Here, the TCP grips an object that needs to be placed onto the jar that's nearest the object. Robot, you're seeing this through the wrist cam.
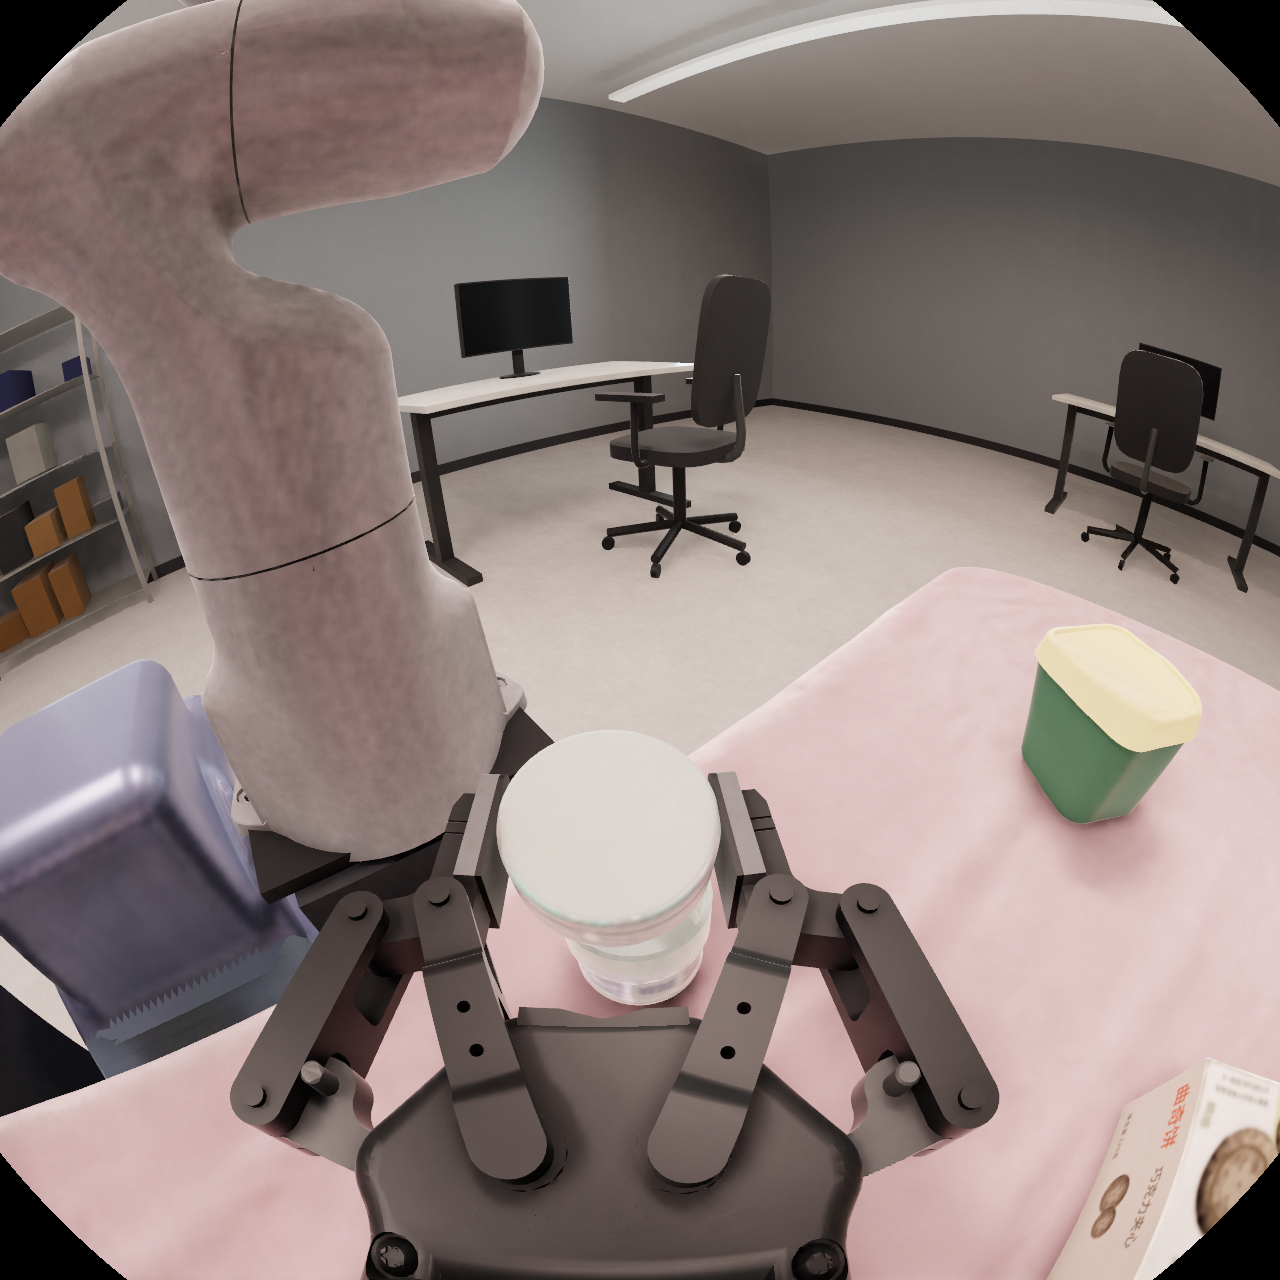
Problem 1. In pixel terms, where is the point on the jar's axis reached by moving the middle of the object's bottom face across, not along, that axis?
[626, 830]
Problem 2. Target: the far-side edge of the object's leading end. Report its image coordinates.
[602, 767]
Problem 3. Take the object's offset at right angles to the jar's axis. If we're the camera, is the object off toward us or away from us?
toward us
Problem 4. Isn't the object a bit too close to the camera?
Yes
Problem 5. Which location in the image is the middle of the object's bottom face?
[611, 851]
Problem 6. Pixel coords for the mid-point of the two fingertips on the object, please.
[609, 804]
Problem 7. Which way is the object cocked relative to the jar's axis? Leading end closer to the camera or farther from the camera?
Farther
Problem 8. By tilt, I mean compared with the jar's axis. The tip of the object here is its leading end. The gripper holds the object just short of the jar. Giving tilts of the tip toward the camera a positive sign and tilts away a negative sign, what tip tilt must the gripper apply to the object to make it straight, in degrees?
+12°
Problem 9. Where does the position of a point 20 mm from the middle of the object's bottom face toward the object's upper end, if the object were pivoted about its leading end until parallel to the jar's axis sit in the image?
[604, 803]
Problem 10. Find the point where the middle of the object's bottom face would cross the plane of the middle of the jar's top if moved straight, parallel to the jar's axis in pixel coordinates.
[619, 911]
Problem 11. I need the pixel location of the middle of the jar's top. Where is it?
[633, 892]
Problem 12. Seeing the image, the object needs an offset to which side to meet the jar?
The right
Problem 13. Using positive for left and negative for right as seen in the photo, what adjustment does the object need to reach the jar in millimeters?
-5.0 mm
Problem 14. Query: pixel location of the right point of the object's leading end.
[711, 838]
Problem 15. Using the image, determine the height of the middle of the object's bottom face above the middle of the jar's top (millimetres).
32.8 mm
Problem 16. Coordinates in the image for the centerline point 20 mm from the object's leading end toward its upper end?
[607, 816]
